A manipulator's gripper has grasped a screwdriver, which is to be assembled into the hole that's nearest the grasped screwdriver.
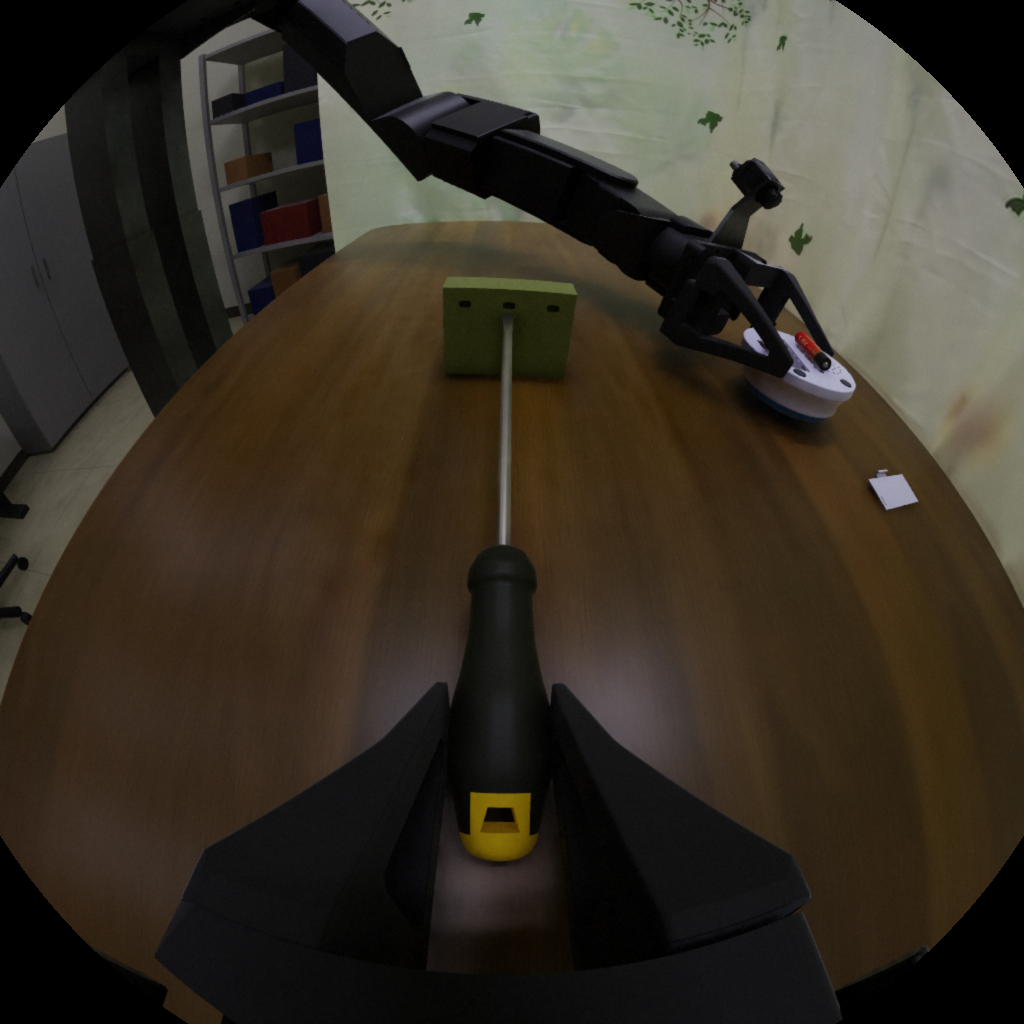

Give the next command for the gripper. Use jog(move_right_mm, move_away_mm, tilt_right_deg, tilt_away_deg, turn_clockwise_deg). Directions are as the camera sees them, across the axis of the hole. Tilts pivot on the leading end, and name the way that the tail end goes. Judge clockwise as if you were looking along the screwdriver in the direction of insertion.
jog(0.4, -4.7, 0, -7, 0)
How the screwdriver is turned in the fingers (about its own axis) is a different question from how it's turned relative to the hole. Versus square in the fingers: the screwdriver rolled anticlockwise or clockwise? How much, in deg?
2 degrees clockwise
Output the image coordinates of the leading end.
(508, 313)
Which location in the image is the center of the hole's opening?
(509, 305)
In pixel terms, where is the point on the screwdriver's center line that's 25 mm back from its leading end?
(507, 335)
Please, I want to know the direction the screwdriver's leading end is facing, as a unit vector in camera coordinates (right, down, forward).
[0.01, -0.82, 0.57]
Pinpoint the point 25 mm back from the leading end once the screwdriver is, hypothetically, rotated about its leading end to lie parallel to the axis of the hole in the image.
(507, 330)
